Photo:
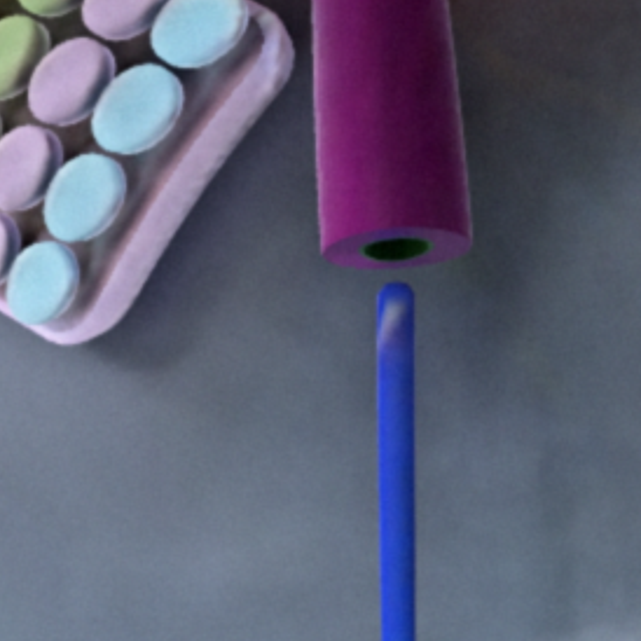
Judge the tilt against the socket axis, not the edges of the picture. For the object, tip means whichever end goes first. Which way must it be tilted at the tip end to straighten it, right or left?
left
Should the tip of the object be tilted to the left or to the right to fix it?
The tip should be tilted to the left.
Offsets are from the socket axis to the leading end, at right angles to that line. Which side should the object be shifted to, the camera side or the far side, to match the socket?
The camera side, 9.8 mm.
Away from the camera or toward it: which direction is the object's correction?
Toward the camera.
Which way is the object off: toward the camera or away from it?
Away from the camera, 9.8 mm.
